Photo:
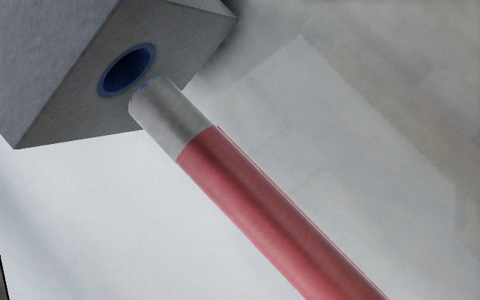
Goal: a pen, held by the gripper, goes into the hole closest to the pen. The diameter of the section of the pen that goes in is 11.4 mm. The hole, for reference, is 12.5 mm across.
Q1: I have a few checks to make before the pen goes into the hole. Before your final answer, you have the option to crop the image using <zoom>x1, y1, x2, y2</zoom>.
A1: <zoom>60, 10, 300, 250</zoom>
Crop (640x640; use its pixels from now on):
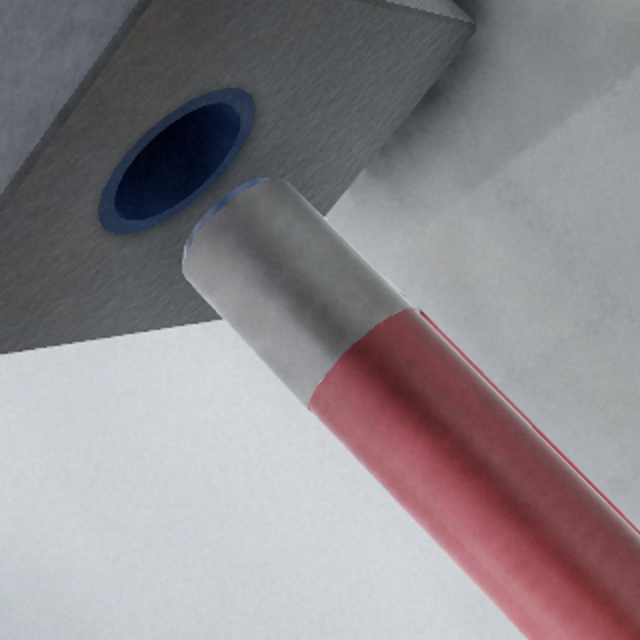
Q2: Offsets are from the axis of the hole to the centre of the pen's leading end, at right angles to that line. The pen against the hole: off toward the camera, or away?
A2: away
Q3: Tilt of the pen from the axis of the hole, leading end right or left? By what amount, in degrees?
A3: left, 1°
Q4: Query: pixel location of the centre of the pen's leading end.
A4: [228, 221]
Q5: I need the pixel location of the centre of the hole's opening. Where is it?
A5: [178, 162]
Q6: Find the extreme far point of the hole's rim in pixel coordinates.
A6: [200, 186]
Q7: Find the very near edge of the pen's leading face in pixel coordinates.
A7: [209, 201]
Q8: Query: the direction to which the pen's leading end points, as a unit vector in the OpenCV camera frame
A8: [-0.69, -0.70, 0.18]
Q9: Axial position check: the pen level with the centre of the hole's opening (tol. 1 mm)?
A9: no
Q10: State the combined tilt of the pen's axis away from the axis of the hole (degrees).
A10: 1°
